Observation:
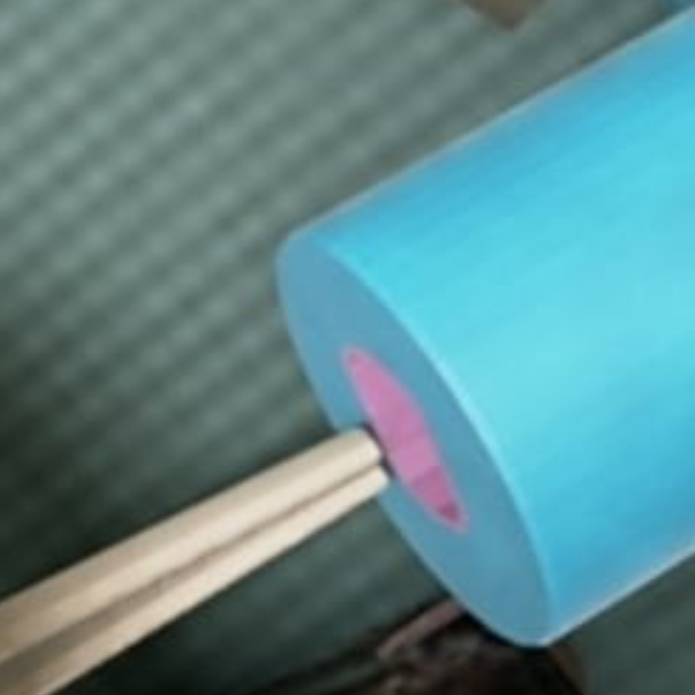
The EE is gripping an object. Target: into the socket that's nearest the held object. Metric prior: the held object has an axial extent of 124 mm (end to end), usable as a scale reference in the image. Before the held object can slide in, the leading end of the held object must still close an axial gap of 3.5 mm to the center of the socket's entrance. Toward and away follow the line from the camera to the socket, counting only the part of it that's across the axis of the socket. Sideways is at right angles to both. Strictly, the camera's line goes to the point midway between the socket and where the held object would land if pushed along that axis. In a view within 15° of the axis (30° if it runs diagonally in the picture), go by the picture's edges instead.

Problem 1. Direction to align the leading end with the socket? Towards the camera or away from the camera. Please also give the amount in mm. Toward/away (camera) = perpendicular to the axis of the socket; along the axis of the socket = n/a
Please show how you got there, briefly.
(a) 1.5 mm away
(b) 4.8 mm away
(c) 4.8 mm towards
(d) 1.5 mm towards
Leading end at [372, 455], socket at [403, 438]
Gap along the axis ≈ 3.5 mm
Pushed straight in, it lands at [421, 426]
Its miss has a component of 21.6 px towards the camera
Scale that way ≈ 4.49 px/mm
Offset = 21.6 / 4.49 = 4.8 mm
Final answer: b
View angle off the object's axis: 75°
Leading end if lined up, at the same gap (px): [356, 466]
